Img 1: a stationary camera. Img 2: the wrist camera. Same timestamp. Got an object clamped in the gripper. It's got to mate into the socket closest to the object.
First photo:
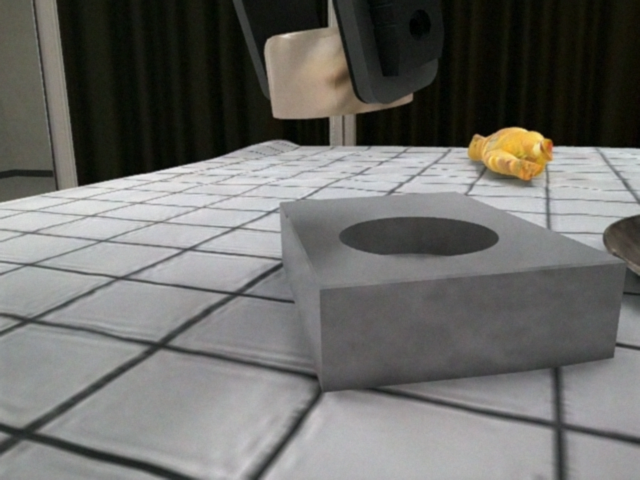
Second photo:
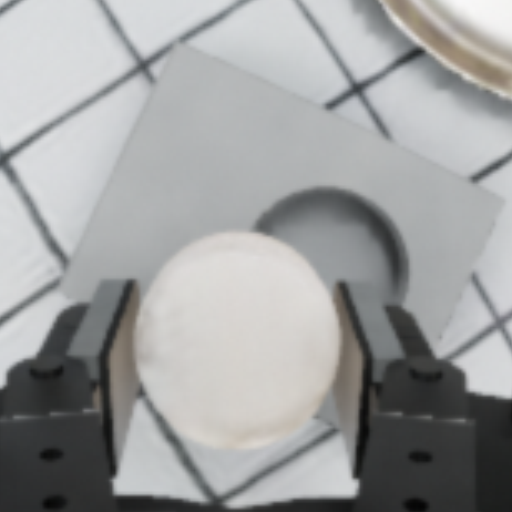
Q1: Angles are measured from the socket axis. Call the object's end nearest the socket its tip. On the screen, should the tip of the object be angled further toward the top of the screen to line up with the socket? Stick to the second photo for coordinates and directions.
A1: No

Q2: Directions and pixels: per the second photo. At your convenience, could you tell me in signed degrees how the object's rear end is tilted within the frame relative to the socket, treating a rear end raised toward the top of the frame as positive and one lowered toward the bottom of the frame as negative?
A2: -7°

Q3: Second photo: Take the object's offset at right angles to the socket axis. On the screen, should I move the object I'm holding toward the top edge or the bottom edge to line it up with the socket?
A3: top

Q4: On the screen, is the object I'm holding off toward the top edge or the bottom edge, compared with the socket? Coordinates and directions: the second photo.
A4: bottom
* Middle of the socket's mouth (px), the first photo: (416, 234)
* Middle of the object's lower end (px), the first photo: (342, 106)
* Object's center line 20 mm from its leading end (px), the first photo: (334, 29)
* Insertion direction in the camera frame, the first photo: [0.03, 0.96, 0.27]
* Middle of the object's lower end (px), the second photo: (237, 328)
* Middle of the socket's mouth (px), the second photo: (324, 275)
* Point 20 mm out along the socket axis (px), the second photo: (332, 279)
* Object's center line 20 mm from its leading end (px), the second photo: (236, 353)
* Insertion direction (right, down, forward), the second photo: [0.05, -0.05, 1.00]
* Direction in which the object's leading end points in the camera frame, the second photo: [0.03, -0.17, 0.98]
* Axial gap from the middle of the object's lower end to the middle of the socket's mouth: 34.2 mm
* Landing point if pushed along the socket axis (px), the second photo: (240, 313)
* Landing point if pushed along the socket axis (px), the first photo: (344, 226)
